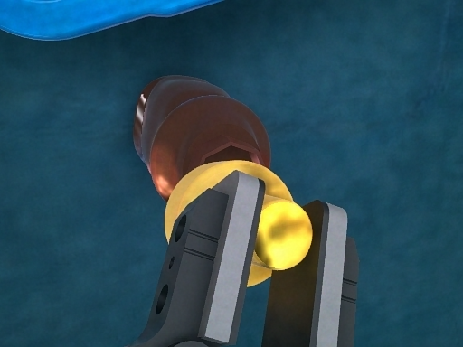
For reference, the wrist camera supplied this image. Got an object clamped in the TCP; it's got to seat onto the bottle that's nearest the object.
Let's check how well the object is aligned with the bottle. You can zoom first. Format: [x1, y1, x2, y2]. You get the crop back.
[80, 80, 340, 340]
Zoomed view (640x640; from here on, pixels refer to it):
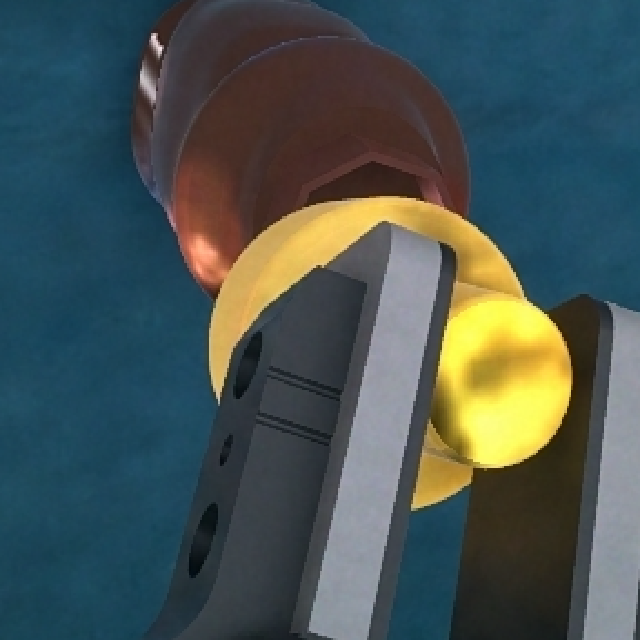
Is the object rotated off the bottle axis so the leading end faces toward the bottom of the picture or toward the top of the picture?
Down
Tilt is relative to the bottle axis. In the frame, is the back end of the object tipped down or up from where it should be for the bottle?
up
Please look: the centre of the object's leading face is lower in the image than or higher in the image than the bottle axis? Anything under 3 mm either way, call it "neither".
neither
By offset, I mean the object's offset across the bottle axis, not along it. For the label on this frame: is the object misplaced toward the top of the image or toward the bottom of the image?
Bottom
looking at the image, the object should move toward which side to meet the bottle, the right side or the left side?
the right side
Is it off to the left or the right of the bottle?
left
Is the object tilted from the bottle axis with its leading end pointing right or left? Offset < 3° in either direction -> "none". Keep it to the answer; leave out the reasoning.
Left
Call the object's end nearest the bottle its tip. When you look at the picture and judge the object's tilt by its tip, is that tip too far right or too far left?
The tip is too far left.
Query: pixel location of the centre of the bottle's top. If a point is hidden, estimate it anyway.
(373, 248)
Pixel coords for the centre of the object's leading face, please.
(345, 343)
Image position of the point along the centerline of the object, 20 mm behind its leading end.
(402, 357)
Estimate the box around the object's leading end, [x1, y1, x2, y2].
[206, 201, 474, 485]
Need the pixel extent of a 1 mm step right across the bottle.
6.4
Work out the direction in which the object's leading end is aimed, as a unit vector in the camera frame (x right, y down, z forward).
[-0.33, 0.00, 0.94]
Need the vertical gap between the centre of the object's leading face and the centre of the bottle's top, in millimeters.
35.9
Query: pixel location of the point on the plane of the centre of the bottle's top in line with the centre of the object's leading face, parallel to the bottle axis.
(292, 264)
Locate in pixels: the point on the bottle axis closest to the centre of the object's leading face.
(441, 322)
